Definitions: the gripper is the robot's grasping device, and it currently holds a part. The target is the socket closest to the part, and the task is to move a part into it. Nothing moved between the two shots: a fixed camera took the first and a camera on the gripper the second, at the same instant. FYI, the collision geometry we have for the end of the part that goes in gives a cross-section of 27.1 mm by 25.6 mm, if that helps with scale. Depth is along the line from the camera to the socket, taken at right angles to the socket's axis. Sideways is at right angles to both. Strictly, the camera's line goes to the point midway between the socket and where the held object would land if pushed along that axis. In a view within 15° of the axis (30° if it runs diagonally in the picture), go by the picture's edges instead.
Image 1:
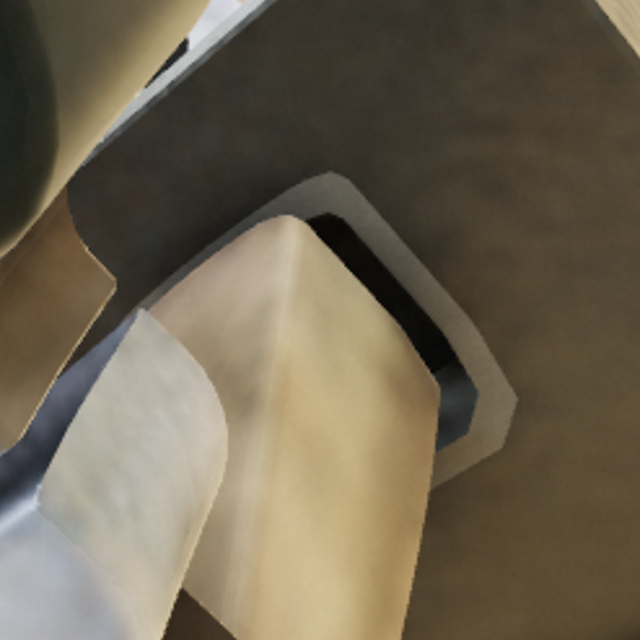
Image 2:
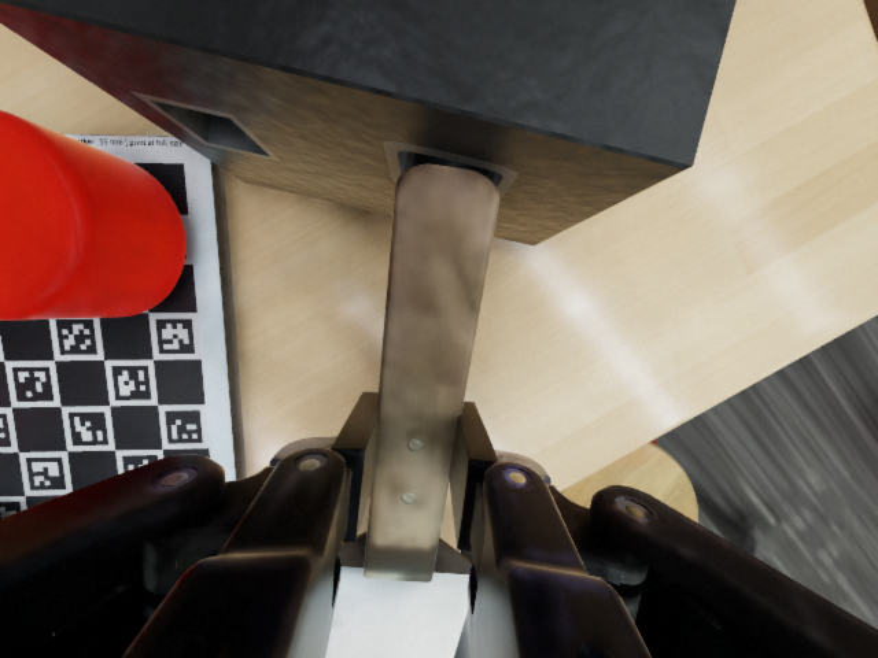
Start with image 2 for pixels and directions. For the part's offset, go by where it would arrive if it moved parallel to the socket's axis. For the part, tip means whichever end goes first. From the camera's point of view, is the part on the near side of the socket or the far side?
The near side.
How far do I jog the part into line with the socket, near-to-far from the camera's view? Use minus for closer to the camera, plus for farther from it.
+4 mm
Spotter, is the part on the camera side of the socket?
Yes
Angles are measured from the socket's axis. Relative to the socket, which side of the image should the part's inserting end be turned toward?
Right
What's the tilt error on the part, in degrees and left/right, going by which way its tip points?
4° left
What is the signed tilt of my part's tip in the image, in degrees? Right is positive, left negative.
-4°
